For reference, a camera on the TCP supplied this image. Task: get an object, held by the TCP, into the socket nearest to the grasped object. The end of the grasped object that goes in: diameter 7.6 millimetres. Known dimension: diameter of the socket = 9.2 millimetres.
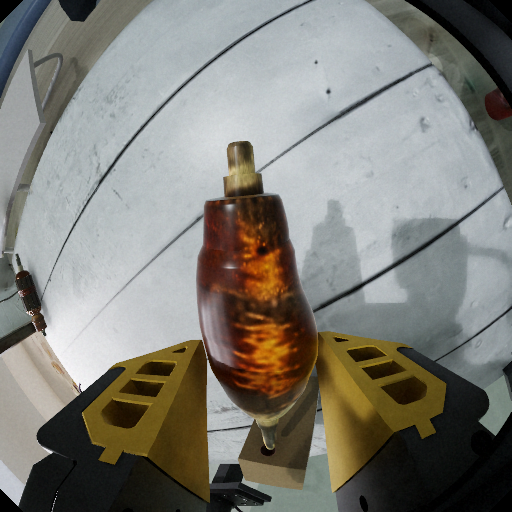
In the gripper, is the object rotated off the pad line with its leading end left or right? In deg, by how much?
right, 3 deg

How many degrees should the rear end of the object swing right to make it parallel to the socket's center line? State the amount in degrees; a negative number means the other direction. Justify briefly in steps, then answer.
Leading end at (270, 446)
50 mm back along its center line: (264, 399)
If it were straight, that would be at (265, 395)
The difference has a component of 2.1 px left
At about 2.21 px/mm, that's 2.1 / 2.21 = 1.0 mm
Its rear end leans asin(1.0 / 50) = 1° that way, so its leading end points right
=> 1

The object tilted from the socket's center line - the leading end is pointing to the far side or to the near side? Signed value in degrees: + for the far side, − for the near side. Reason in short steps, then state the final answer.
Leading end at (270, 446)
50 mm back along its center line: (264, 399)
If it were straight, that would be at (265, 395)
The difference has a component of 3.9 px to the near side
At about 1.56 px/mm, that's 3.9 / 1.56 = 2.5 mm
Its rear end leans asin(2.5 / 50) = 3° that way, so its leading end points to the far side
=> 3

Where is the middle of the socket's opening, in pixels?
(267, 449)

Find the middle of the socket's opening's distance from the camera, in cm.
16.0 cm

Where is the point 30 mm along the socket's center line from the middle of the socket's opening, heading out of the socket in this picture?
(264, 424)

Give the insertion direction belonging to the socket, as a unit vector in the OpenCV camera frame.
[0.09, 0.96, 0.25]

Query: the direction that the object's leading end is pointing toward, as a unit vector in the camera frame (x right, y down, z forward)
[0.10, 0.95, 0.30]

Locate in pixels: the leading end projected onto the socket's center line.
(267, 446)

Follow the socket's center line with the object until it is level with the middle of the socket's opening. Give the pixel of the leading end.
(271, 449)
